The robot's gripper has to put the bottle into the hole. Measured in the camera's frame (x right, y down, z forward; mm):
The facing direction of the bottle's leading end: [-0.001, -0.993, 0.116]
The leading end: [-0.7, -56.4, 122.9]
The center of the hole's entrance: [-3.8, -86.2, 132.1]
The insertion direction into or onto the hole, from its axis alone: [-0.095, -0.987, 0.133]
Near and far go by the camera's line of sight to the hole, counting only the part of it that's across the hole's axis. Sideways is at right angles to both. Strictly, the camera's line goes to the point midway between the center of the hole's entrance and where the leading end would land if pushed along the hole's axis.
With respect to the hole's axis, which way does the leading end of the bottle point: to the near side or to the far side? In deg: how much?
Near side, 1 degree
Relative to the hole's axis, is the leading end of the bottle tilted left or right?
Right
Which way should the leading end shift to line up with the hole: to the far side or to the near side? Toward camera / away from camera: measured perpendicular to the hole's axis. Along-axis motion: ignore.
Far side
